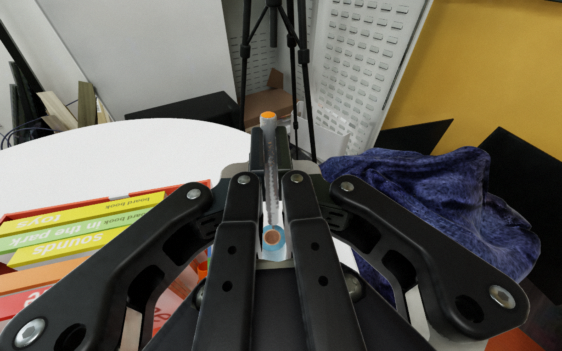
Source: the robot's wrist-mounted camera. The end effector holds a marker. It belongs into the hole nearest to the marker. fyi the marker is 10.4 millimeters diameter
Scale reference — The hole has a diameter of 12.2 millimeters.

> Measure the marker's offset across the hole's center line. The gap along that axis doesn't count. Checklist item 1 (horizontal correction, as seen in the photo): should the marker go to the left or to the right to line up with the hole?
Left

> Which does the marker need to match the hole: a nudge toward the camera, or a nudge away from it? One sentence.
It needs a nudge toward the camera.

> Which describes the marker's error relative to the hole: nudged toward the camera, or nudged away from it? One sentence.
It's nudged away from the camera.

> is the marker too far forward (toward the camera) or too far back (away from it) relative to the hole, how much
too far back, 4.6 mm

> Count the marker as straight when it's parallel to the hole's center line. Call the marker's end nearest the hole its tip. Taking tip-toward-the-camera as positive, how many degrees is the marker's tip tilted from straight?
6 degrees
